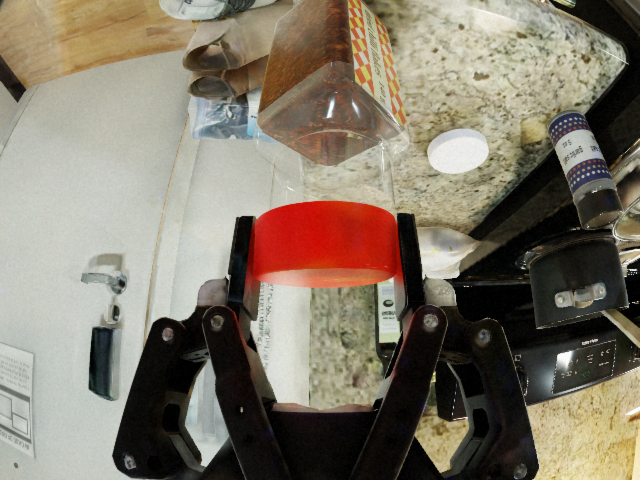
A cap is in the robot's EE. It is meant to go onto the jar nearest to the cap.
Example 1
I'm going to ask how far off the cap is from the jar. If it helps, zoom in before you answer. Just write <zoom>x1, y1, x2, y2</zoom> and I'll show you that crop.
<zoom>210, 80, 450, 320</zoom>
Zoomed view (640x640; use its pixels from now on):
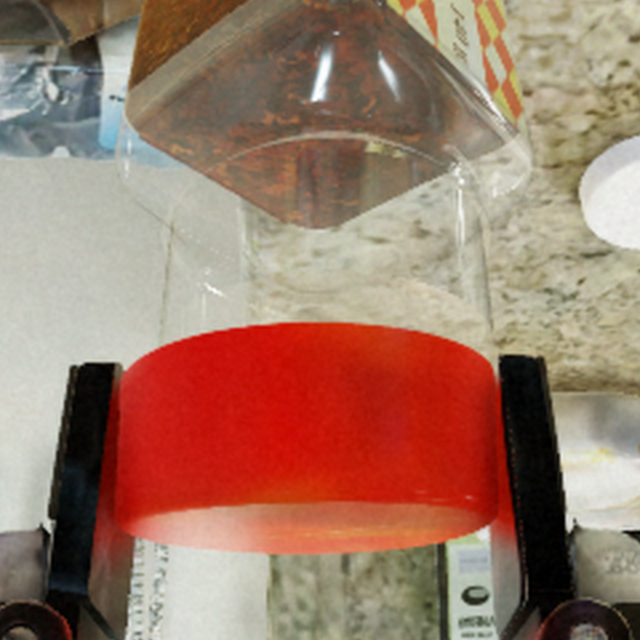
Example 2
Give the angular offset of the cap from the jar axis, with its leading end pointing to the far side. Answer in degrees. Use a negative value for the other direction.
-6
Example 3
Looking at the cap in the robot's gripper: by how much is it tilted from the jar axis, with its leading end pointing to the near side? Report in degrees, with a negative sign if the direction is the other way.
6
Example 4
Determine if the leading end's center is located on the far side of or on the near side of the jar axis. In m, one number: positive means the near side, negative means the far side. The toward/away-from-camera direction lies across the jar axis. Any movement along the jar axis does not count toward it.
-0.002
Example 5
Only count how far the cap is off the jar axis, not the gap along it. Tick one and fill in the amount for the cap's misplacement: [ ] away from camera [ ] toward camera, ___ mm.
Away from camera, 2 mm
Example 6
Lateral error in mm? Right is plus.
-3 mm
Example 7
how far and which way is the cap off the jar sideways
3 mm left
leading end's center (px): x=307, y=387
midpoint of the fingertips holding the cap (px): x=307, y=371
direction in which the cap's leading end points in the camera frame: [0.00, -0.97, 0.26]
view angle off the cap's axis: 72 deg
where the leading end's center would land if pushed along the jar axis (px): x=307, y=366
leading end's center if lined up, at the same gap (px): x=326, y=381
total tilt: 6 deg
